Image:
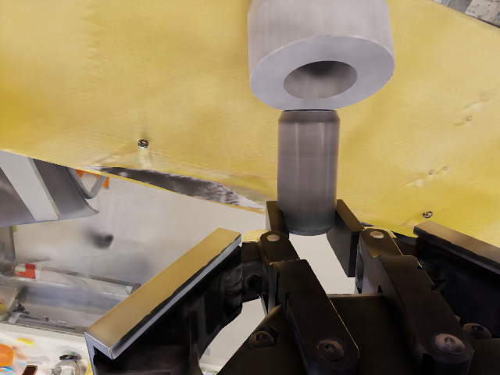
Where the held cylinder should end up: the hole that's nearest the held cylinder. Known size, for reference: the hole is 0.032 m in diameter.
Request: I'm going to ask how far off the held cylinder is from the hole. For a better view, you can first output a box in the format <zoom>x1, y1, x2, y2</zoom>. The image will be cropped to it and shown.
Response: <zoom>170, 50, 410, 290</zoom>
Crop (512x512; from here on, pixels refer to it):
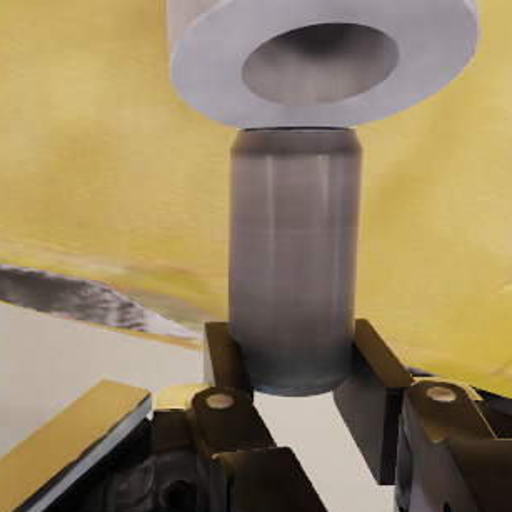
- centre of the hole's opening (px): [318, 68]
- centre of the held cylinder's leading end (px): [295, 129]
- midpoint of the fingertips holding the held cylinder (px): [282, 351]
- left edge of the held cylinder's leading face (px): [235, 129]
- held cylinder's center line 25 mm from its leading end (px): [292, 249]
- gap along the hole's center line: 13 mm
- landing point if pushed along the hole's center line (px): [292, 72]
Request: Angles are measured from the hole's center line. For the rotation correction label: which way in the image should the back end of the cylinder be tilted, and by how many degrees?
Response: Right, 6°
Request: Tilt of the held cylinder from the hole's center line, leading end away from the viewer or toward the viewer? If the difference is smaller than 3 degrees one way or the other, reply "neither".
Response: toward
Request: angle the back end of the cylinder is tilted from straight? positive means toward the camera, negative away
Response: -28°
